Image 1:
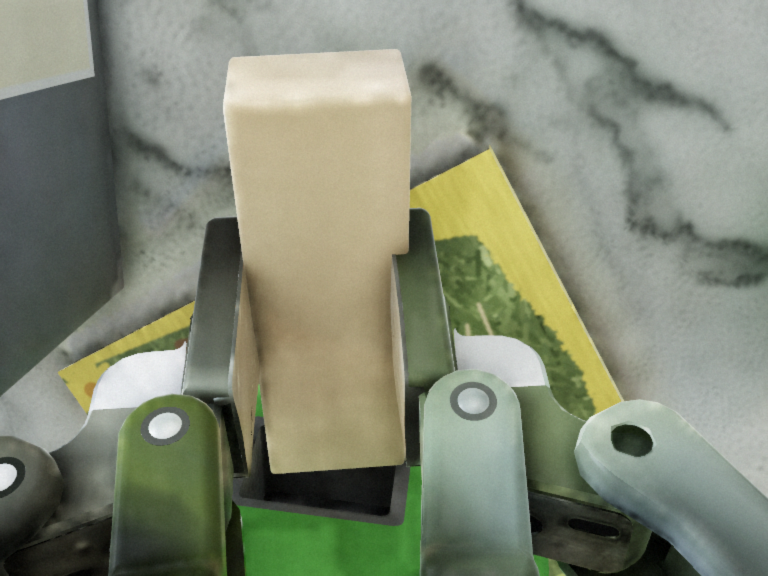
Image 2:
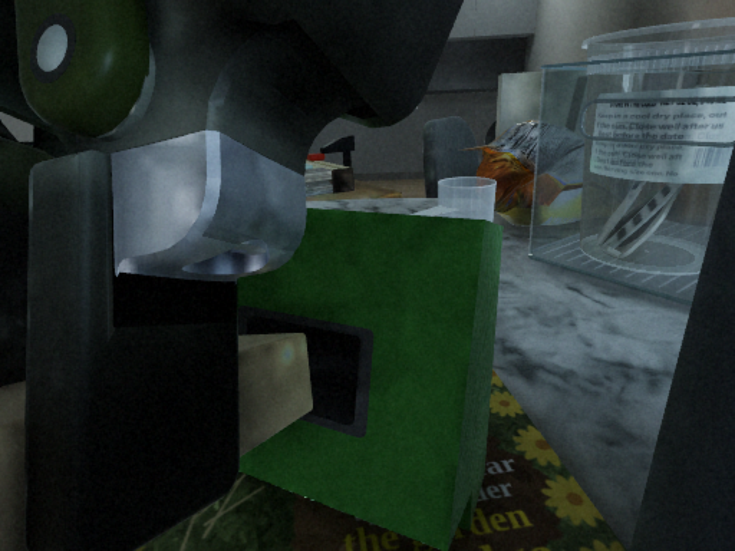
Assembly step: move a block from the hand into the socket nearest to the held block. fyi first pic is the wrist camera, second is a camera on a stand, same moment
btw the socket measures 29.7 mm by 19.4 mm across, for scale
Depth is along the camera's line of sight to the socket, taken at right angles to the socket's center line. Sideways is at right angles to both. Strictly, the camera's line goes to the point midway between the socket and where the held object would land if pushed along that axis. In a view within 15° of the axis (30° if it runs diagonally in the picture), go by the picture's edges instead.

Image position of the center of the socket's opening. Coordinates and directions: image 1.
(321, 467)

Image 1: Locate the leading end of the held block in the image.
(336, 440)

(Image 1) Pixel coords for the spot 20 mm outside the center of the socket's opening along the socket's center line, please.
(320, 396)

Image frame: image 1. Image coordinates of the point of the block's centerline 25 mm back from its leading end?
(327, 344)

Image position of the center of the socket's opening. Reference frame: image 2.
(297, 367)

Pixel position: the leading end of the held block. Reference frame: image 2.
(257, 371)

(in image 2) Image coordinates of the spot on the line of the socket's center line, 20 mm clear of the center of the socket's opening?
(235, 395)

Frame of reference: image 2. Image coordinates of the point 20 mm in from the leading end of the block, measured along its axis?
(182, 400)

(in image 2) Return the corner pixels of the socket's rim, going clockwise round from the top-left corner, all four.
(247, 314), (361, 336), (353, 427), (242, 394)

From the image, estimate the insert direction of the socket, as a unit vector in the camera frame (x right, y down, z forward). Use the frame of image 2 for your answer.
[0.42, -0.05, 0.91]

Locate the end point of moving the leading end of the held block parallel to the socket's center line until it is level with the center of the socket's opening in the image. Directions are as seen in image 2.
(286, 359)

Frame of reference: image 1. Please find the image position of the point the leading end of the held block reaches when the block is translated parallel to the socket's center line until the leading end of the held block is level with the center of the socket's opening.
(336, 474)

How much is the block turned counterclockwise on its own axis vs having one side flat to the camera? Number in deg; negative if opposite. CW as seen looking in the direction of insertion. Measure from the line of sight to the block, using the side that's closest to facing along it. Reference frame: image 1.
-2

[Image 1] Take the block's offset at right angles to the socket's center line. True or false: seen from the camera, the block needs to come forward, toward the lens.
False

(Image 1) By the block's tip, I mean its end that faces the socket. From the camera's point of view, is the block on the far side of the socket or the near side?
The near side

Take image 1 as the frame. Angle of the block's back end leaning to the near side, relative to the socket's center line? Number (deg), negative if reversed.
+1

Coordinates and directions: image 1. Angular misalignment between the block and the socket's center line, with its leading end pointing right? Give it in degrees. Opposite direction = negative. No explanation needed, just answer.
+4

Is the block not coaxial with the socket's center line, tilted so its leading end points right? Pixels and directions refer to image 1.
yes

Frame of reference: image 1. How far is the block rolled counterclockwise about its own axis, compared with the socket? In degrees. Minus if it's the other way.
+12

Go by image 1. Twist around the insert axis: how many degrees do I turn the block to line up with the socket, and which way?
12°, clockwise

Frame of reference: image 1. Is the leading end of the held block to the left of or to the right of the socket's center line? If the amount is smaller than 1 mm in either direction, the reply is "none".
right

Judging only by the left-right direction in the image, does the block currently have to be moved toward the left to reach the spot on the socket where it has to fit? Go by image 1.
Yes
